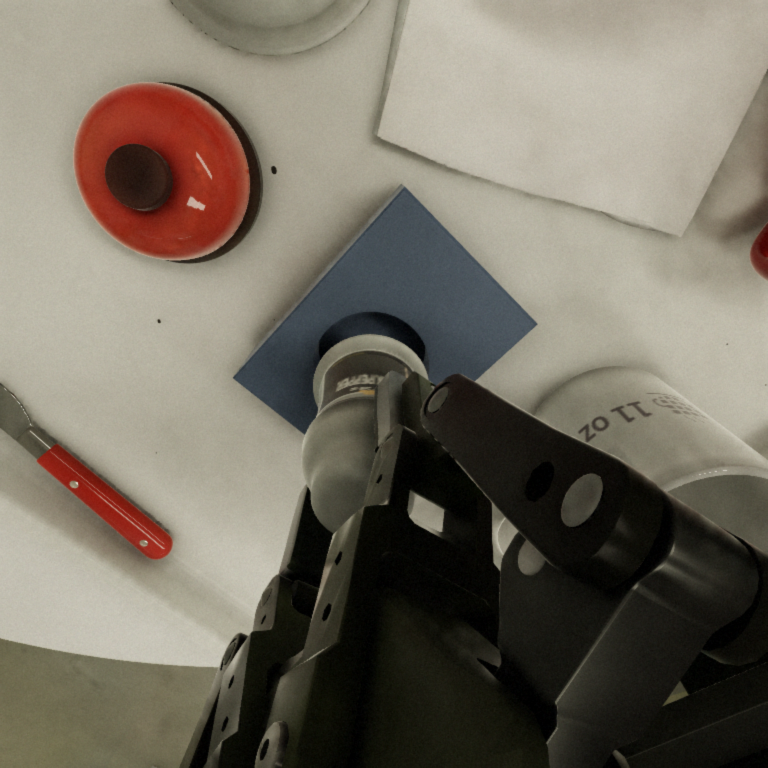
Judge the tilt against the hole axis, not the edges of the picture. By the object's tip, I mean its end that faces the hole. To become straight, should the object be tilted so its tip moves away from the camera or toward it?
It should be tilted so its tip moves away from the camera.
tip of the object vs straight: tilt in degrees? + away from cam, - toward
-4°
